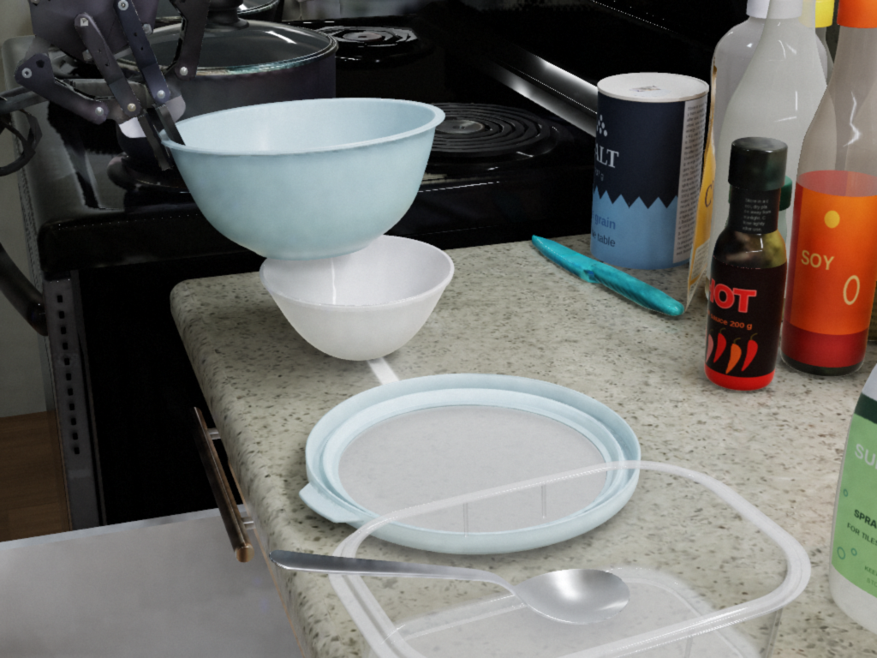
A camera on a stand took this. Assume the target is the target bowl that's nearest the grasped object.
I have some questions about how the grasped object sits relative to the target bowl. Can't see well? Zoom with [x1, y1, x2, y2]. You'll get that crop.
[120, 0, 590, 470]
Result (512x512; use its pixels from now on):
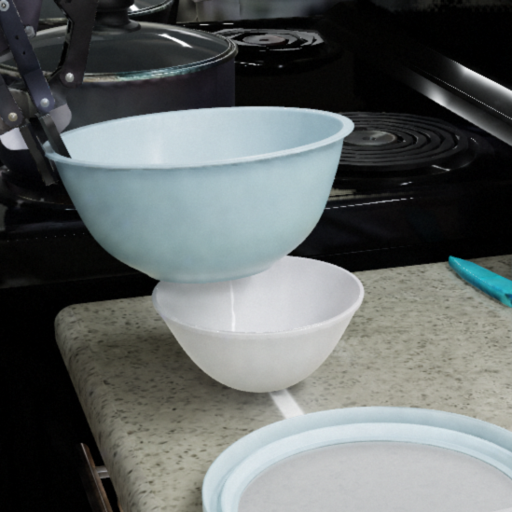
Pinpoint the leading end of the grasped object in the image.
(210, 265)
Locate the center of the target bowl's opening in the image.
(258, 293)
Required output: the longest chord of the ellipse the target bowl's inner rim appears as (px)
199 px
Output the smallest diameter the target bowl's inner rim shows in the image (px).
71 px
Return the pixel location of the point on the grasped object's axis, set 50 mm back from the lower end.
(203, 185)
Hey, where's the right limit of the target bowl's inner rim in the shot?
(358, 290)
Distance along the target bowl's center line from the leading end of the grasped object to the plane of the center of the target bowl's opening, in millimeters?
12.4 mm
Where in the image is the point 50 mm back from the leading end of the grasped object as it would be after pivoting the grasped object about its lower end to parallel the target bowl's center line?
(207, 186)
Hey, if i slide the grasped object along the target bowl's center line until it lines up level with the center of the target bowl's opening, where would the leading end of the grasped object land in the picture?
(211, 284)
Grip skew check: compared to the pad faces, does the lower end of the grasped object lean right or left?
Left
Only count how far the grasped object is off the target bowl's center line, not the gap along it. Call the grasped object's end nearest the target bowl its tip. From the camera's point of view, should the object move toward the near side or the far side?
Toward the near side.
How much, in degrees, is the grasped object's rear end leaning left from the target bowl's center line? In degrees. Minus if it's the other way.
3
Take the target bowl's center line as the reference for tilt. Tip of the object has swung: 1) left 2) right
2
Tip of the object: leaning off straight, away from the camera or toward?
Toward
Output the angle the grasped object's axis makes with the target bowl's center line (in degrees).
6°
